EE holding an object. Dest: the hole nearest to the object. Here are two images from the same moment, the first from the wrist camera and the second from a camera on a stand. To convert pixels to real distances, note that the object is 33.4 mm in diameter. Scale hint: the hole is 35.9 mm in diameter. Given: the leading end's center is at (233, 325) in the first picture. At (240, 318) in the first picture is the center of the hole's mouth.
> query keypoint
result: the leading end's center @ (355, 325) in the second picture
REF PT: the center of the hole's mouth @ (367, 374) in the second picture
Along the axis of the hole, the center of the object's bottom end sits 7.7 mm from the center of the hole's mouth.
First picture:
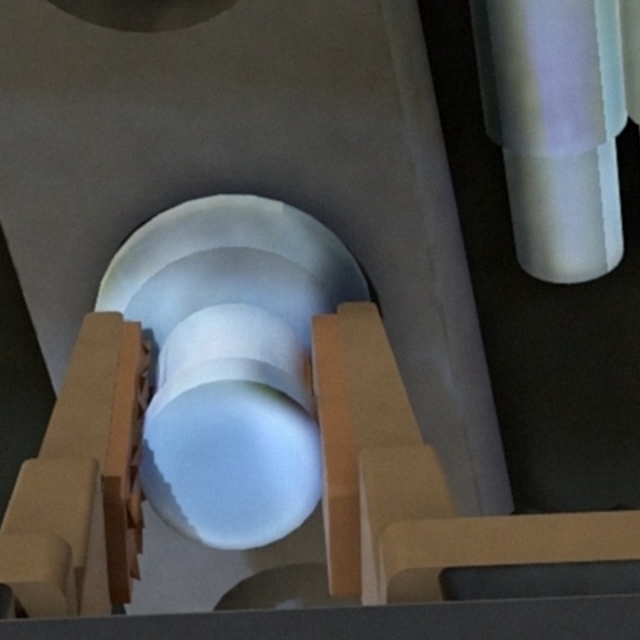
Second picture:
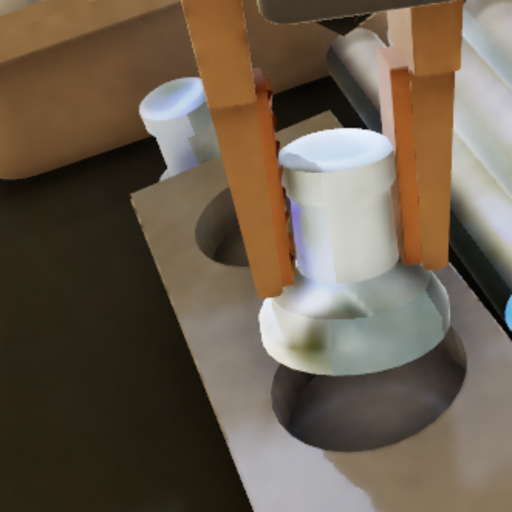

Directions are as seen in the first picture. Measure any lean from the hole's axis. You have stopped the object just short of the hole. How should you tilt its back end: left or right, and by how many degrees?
Left, 7°

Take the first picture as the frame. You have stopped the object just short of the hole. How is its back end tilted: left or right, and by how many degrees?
Right, 7°

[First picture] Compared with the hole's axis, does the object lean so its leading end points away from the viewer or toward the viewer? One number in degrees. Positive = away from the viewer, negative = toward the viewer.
14

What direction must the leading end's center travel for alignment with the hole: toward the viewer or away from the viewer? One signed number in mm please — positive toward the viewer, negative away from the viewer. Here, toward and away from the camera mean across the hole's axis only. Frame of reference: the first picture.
-5

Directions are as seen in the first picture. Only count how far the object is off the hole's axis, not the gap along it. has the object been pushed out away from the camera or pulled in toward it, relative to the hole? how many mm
pulled in toward the camera, 5 mm
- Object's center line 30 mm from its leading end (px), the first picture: (233, 450)
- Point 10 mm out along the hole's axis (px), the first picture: (226, 368)
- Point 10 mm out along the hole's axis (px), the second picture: (353, 334)
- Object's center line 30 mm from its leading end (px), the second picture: (337, 167)
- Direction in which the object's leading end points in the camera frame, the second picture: [0.11, 0.88, 0.47]
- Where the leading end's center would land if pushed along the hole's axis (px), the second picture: (365, 355)
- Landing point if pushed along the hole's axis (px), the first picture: (244, 287)
